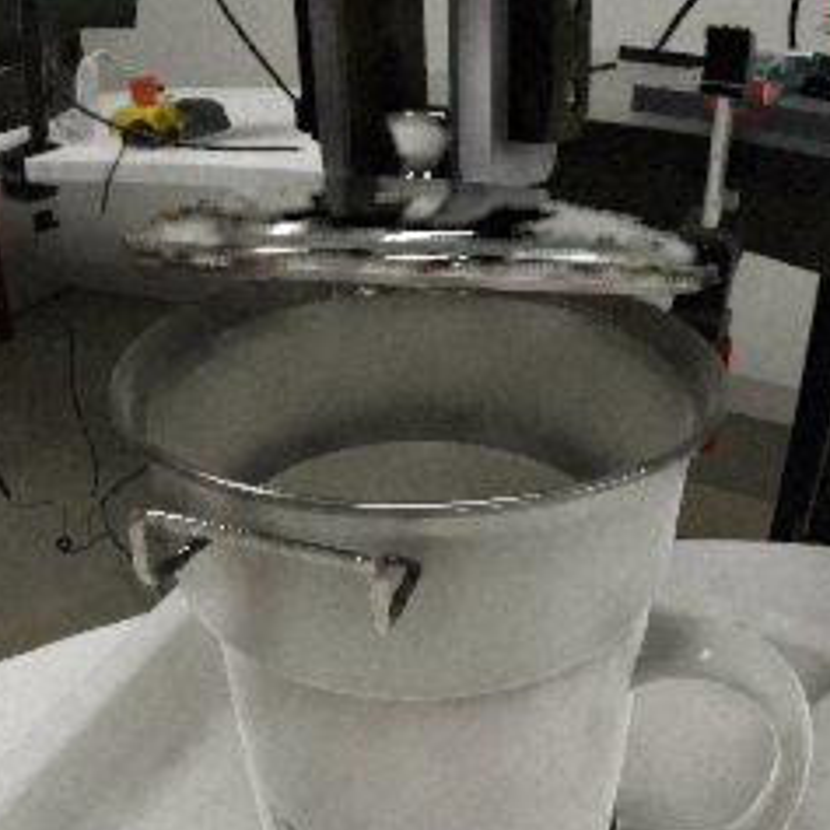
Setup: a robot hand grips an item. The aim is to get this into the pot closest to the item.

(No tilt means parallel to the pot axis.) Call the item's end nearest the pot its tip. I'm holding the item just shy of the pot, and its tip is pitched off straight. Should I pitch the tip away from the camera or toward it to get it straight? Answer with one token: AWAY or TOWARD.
AWAY

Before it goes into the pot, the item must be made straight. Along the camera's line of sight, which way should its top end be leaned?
Toward the camera

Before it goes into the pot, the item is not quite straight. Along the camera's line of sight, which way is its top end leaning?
Away from the camera

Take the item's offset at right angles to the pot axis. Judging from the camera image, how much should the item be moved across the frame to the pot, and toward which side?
0.9 mm toward the right

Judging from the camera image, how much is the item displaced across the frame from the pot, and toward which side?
0.9 mm toward the left

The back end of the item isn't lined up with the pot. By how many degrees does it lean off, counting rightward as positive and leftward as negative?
+3°
